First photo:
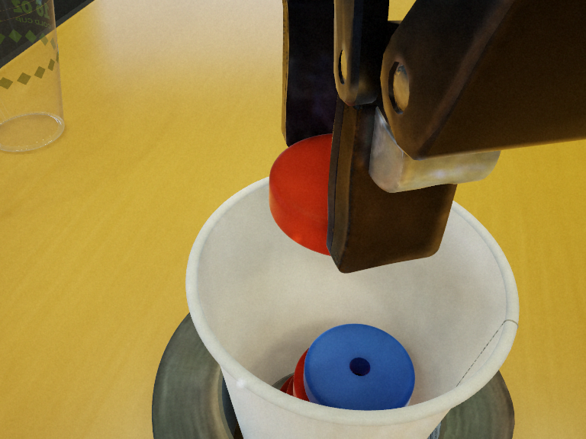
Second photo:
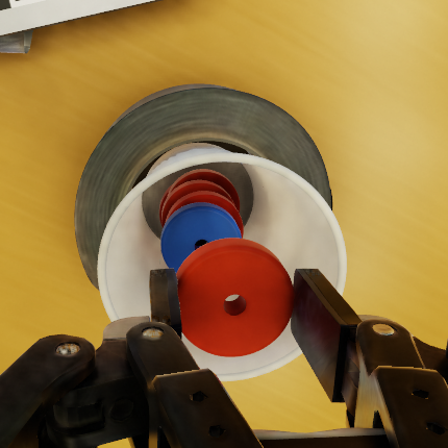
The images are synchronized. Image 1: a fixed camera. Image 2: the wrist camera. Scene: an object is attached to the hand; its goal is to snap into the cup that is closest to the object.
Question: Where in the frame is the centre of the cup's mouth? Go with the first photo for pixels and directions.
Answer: (352, 264)
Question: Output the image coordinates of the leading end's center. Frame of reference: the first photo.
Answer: (345, 206)
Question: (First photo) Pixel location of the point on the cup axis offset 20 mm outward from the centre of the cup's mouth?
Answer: (361, 208)
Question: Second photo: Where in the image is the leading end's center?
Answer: (229, 290)
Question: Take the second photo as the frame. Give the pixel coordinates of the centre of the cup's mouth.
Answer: (222, 275)
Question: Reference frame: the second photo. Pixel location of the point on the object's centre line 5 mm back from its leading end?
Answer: (232, 297)
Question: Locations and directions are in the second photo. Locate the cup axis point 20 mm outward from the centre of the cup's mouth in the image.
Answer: (231, 300)
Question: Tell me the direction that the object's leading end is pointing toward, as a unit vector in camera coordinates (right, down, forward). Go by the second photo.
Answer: [-0.04, -0.26, 0.96]
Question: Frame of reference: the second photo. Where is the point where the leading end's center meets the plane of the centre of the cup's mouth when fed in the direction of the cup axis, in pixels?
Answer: (220, 264)
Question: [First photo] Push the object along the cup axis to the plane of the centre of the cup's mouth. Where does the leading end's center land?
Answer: (337, 269)
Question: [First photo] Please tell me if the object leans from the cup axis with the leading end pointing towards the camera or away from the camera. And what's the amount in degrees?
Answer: Towards, 1 deg
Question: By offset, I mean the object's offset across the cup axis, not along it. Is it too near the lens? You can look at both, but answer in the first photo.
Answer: Yes
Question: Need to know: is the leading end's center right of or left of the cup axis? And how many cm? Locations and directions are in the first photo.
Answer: Left, 0.37 cm
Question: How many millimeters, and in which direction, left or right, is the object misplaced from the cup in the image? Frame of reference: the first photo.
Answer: 3.7 mm, left
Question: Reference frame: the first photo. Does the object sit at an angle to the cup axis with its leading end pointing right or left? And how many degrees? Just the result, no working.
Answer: 0 deg
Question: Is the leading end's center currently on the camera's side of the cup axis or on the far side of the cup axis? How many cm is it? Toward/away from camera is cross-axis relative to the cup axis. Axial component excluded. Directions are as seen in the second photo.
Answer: Camera's side, 0.46 cm
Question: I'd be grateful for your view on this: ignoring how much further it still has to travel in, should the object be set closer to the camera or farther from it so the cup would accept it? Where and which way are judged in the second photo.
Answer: farther
